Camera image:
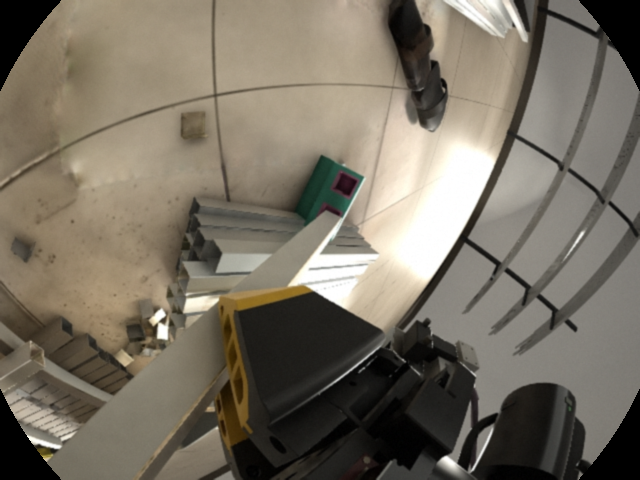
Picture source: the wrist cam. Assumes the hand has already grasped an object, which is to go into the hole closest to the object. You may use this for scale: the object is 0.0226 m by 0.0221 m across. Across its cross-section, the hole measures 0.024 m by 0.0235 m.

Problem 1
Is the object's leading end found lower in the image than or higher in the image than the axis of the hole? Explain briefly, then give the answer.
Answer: Leading end at (330, 221), hole at (328, 216)
Gap along the axis ≈ 10.8 mm
Pushed straight in, it lands at (332, 220)
Its miss has a component of 3.4 px toward the bottom of the picture
Scale that way ≈ 0.76 px/mm
Offset = 3.4 / 0.76 = 4.5 mm
Answer: lower
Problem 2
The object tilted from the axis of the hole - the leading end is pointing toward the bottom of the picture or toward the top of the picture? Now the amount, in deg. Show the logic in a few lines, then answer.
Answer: Leading end at (330, 221)
50 mm back along its center line: (320, 232)
If it were straight, that would be at (319, 228)
The difference has a component of 3.5 px toward the bottom of the picture
At about 0.92 px/mm, that's 3.5 / 0.92 = 3.8 mm
Its back end leans asin(3.8 / 50) = 4° that way, so its leading end points toward the top of the picture
Answer: 4° up
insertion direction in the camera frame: [0.27, -0.23, 0.94]
